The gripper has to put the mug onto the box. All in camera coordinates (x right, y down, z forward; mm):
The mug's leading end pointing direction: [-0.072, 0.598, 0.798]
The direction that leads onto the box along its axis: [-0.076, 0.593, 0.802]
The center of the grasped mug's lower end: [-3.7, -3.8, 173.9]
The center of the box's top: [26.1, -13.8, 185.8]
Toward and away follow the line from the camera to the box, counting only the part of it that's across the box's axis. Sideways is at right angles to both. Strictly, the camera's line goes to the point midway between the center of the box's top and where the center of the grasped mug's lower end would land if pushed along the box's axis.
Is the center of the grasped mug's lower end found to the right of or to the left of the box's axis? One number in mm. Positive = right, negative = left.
-26.6
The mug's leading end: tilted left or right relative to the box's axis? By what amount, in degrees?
0°
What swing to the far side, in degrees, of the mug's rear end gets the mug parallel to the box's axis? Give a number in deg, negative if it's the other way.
0
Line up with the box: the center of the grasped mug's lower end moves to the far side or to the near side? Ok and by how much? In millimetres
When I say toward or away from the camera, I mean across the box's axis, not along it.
Far side, 20.4 mm
